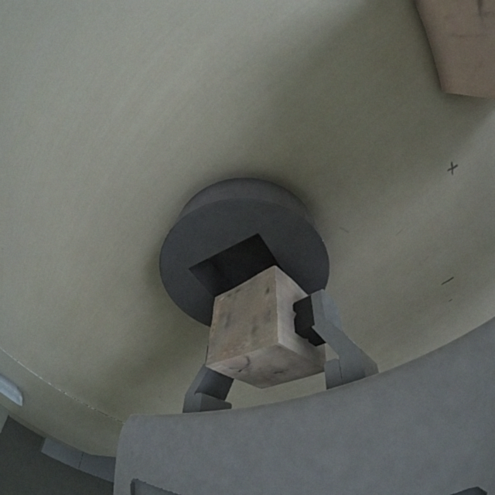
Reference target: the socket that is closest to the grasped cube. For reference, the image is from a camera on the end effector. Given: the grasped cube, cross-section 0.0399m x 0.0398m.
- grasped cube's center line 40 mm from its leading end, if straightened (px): [270, 365]

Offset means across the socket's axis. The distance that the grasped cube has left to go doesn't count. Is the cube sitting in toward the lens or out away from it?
out

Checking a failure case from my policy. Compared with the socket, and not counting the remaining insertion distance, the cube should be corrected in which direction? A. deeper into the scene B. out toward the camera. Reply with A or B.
B
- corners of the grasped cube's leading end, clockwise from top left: [214, 296], [275, 263], [318, 303], [262, 327]
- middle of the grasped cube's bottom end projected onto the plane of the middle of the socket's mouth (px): [267, 290]

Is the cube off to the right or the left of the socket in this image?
The right
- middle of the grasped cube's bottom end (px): [267, 300]
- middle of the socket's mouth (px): [243, 280]
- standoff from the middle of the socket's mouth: 8 mm

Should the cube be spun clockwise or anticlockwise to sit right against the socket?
clockwise

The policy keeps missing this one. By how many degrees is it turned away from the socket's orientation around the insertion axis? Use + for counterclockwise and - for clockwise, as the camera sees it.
10°

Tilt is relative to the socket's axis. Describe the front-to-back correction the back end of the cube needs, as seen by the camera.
Leaning toward the camera

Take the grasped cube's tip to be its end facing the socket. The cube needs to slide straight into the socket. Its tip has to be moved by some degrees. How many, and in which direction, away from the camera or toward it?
8 degrees, away from the camera.
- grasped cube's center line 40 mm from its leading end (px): [268, 370]
